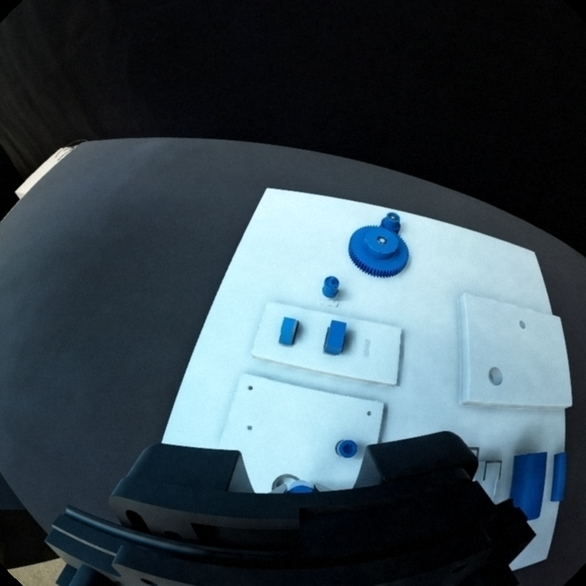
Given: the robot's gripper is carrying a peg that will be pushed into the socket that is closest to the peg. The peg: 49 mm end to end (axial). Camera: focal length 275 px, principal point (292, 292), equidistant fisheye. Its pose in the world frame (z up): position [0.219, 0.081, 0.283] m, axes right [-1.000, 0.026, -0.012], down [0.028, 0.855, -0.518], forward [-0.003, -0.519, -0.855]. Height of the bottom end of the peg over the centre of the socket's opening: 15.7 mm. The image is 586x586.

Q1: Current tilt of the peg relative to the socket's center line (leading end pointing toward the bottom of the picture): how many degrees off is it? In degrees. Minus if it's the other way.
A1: 4
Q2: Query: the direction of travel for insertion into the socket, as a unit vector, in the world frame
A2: [0.00, 0.00, -1.00]
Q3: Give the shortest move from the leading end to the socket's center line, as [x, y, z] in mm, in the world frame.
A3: [8.6, 0.8, 0.0]
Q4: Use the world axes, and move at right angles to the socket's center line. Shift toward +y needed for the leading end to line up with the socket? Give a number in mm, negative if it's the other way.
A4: 0.8
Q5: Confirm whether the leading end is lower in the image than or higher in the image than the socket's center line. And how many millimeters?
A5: Higher, 1.0 mm
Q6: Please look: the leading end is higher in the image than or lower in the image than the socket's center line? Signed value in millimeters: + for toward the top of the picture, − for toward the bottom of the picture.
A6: 1.0
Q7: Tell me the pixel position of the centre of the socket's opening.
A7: (287, 488)
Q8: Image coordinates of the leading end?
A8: (300, 491)
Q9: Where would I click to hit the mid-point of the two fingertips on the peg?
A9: (299, 489)
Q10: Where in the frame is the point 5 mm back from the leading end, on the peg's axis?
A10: (300, 492)
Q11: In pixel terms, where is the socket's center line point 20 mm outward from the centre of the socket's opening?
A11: (286, 493)
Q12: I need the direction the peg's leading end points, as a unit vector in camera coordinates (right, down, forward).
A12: [0.02, 0.58, 0.81]
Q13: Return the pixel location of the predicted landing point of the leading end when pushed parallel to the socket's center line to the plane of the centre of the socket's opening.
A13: (300, 487)
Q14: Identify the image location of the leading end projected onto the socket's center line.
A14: (286, 492)
